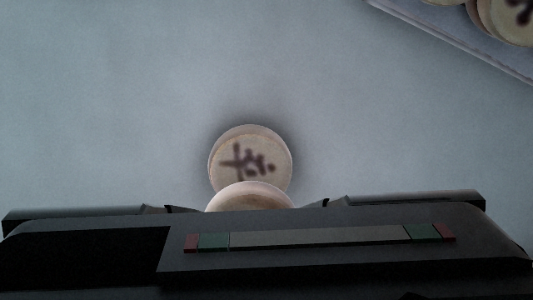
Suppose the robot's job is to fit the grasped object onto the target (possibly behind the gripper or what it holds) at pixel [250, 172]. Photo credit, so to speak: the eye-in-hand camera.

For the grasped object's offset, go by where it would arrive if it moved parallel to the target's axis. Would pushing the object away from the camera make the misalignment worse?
Yes
